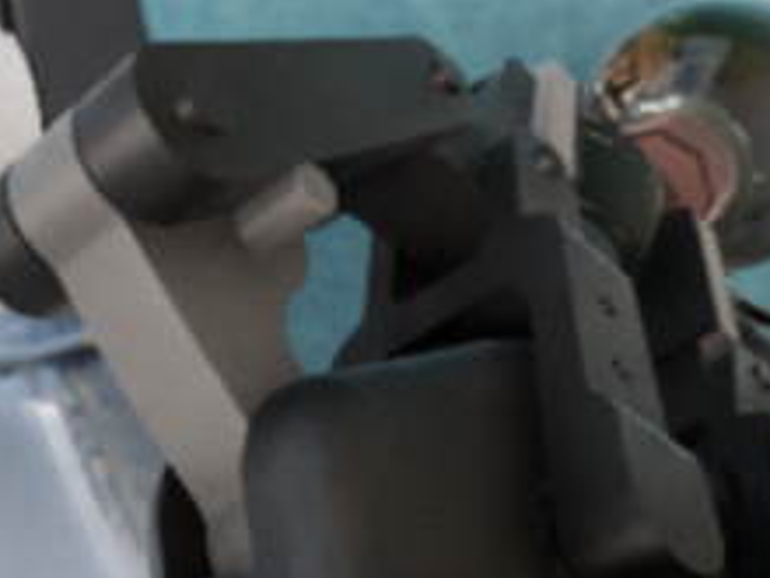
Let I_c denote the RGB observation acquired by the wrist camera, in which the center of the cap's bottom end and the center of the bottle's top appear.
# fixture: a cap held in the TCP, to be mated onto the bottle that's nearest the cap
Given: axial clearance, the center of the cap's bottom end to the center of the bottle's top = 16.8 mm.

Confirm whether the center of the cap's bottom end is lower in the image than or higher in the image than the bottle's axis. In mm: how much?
Higher, 5.1 mm
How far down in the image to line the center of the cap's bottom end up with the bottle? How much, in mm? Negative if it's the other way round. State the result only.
5.1
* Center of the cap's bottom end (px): (579, 180)
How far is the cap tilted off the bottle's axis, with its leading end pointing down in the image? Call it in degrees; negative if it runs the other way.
-27
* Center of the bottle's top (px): (650, 190)
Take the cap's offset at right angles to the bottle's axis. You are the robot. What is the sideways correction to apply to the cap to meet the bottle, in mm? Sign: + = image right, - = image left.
+7.8 mm
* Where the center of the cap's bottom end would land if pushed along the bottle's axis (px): (611, 161)
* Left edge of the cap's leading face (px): (500, 174)
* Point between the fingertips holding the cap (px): (586, 195)
